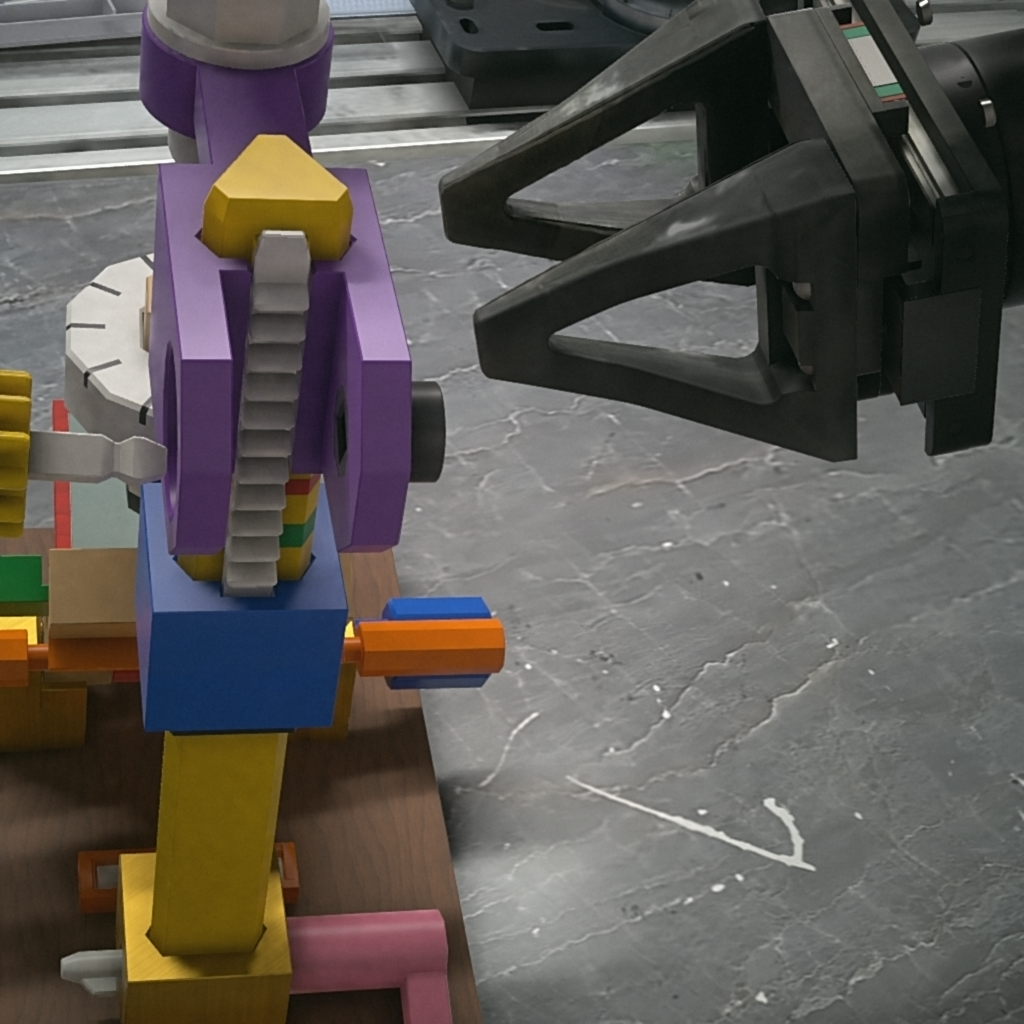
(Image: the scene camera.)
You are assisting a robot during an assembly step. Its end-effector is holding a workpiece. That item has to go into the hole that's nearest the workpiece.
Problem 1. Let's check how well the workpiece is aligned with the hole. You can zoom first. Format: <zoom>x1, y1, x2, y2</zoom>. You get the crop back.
<zoom>0, 250, 500, 750</zoom>
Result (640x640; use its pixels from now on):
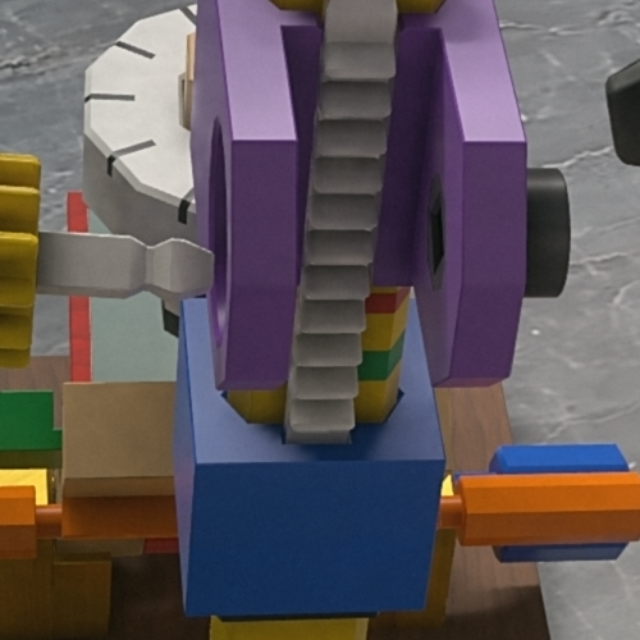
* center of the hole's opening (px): (437, 232)
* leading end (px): (212, 272)
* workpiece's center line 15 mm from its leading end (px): (91, 265)
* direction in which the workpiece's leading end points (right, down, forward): [0.97, 0.05, 0.24]
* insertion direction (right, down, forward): [0.97, -0.01, 0.23]
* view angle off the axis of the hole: 81°
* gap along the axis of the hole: 28.8 mm
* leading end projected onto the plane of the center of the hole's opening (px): (436, 271)
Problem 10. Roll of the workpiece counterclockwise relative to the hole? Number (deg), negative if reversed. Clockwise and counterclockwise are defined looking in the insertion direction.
-9
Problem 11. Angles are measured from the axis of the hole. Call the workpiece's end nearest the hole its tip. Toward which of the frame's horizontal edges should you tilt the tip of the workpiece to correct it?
Toward the top edge
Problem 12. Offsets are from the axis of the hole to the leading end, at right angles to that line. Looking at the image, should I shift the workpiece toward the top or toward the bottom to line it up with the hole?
Shift it toward the top of the image.
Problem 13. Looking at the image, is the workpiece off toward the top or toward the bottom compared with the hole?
It's off toward the bottom of the image.
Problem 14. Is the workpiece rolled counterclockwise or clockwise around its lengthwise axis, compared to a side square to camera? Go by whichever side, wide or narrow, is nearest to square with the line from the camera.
counterclockwise
